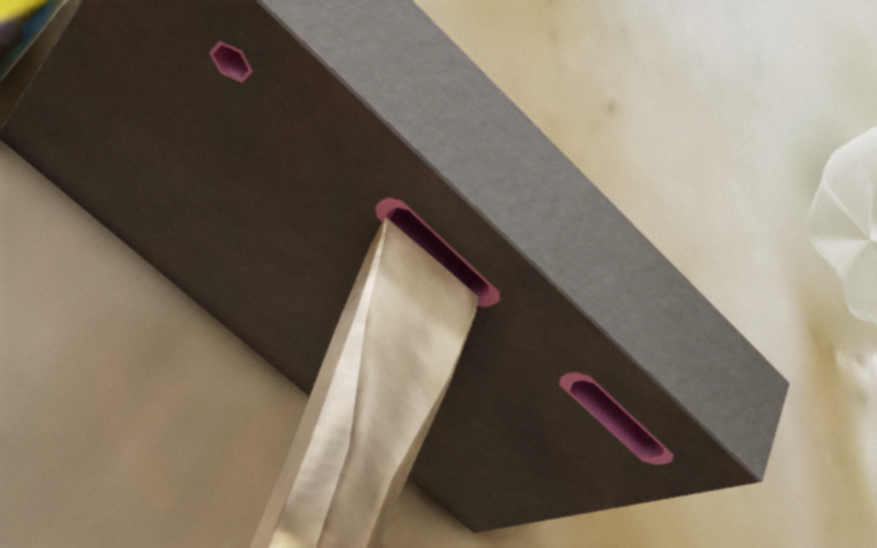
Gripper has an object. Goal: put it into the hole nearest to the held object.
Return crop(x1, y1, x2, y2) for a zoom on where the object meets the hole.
crop(150, 48, 650, 548)
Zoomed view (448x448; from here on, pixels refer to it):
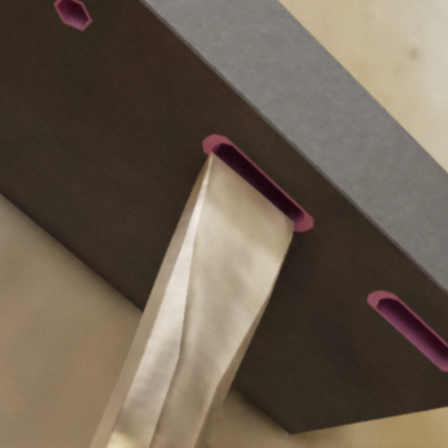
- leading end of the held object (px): (253, 188)
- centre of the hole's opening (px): (258, 184)
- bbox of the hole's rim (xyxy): [212, 143, 304, 224]
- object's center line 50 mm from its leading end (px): (177, 376)
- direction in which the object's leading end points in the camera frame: [0.25, -0.64, 0.73]
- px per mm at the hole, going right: 4.7
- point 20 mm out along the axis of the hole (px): (216, 253)
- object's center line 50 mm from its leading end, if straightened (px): (134, 386)
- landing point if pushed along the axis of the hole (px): (260, 176)
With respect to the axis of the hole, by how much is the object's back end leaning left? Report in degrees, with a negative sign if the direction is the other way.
-6.2
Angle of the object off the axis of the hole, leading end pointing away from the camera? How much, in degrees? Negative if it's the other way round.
11.4
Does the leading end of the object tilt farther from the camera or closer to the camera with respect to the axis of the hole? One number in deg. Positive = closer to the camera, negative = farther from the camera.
-11.4
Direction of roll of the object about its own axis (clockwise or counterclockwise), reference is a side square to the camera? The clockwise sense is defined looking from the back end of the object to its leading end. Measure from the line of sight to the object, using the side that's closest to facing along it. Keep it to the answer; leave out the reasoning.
clockwise
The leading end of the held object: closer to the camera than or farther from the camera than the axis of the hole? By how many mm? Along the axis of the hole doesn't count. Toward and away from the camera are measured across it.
closer, 2.9 mm
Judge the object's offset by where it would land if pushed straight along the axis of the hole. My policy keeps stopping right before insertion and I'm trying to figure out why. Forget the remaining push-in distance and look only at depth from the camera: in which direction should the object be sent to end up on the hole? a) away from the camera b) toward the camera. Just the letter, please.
a
